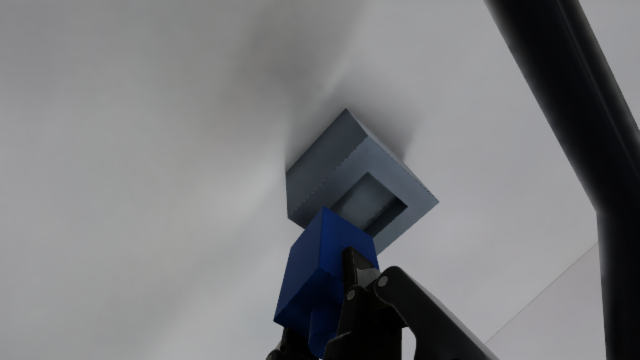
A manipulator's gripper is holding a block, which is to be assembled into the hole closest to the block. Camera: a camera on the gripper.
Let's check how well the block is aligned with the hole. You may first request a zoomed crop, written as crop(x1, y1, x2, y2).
crop(140, 80, 420, 360)
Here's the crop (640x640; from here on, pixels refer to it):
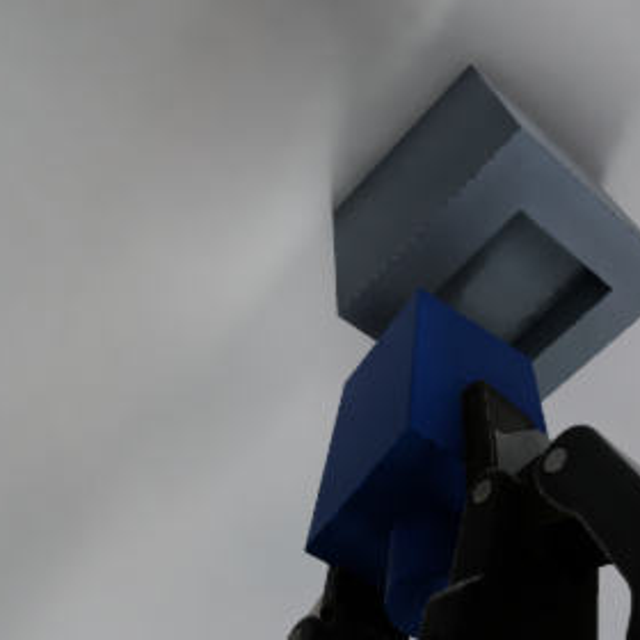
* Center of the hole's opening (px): (516, 299)
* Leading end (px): (436, 371)
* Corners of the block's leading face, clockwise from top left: (419, 286), (532, 358), (452, 449), (343, 384)
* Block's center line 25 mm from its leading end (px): (435, 418)
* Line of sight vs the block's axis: 33.0°
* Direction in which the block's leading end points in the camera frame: [0.05, -0.36, 0.93]
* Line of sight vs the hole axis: 37.1°
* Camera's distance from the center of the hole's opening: 24.8 cm
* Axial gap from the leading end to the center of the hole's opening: 23.6 mm
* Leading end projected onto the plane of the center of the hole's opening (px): (426, 329)
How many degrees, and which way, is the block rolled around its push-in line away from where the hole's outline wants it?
7.9° counterclockwise.
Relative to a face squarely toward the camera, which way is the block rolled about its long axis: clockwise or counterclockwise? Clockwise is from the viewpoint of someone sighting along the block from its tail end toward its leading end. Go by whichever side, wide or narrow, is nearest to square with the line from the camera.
Clockwise
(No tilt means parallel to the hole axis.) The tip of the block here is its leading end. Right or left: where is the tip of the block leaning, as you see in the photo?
right
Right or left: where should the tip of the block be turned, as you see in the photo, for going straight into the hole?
left
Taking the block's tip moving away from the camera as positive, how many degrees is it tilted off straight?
9.3°
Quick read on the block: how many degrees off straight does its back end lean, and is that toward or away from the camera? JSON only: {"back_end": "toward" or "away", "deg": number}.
{"back_end": "toward", "deg": 9.3}
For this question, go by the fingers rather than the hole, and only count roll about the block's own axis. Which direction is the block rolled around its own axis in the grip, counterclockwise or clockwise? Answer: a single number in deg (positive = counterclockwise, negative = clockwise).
7.7
